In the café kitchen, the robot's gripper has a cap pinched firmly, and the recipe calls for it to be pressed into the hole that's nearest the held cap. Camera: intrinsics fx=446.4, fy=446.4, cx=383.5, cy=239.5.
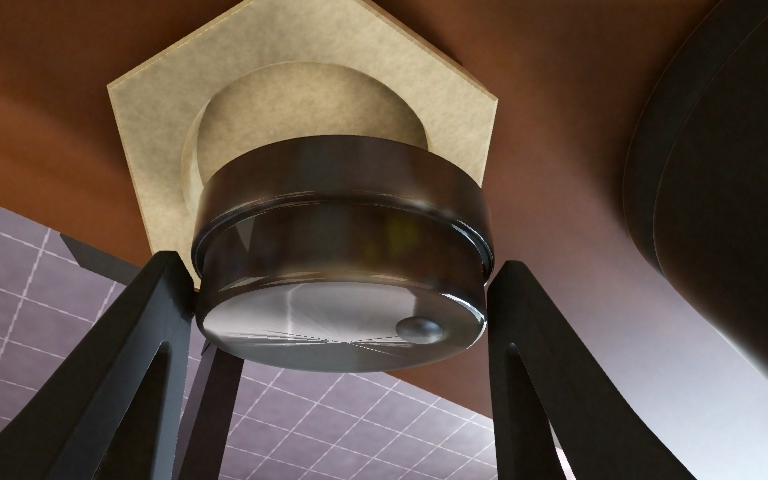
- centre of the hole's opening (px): x=314, y=193
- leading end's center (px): x=347, y=234
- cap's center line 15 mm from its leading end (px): x=345, y=297
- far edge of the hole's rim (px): x=314, y=291
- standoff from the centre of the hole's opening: 18.7 mm
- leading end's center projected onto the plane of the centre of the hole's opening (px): x=345, y=196
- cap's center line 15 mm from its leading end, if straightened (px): x=349, y=276
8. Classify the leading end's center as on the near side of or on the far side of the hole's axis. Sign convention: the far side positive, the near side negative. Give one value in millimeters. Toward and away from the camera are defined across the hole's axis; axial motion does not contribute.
+0.4
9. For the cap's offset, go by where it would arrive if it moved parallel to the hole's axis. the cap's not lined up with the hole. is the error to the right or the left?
to the right
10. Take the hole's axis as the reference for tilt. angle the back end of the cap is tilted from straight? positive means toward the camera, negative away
-27°
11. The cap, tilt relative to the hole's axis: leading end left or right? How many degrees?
2 degrees right
